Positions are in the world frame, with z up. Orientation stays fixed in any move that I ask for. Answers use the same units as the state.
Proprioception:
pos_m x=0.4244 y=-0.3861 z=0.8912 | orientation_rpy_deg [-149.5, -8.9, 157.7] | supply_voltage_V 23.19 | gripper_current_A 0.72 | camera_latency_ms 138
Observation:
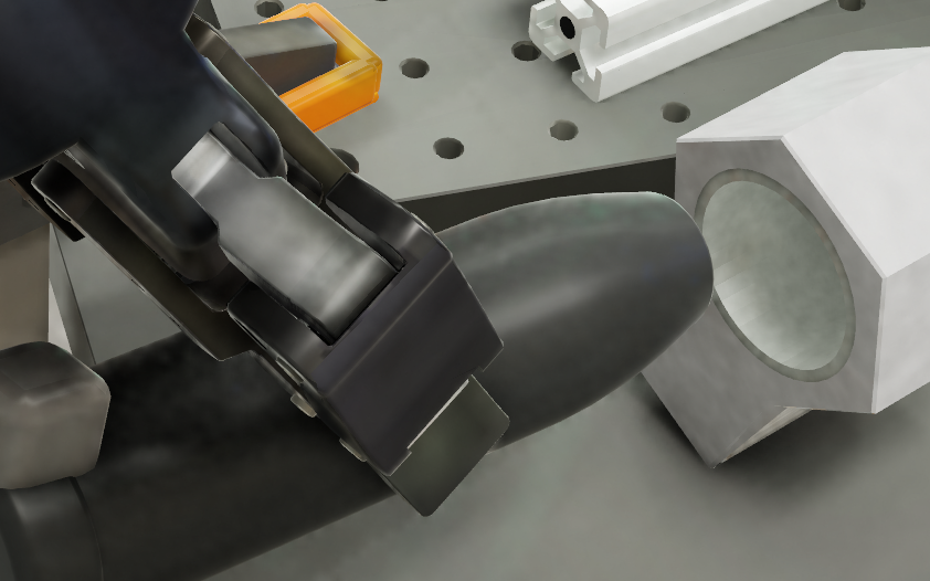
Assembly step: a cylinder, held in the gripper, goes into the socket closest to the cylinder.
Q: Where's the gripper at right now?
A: x=0.4244 y=-0.3861 z=0.8912
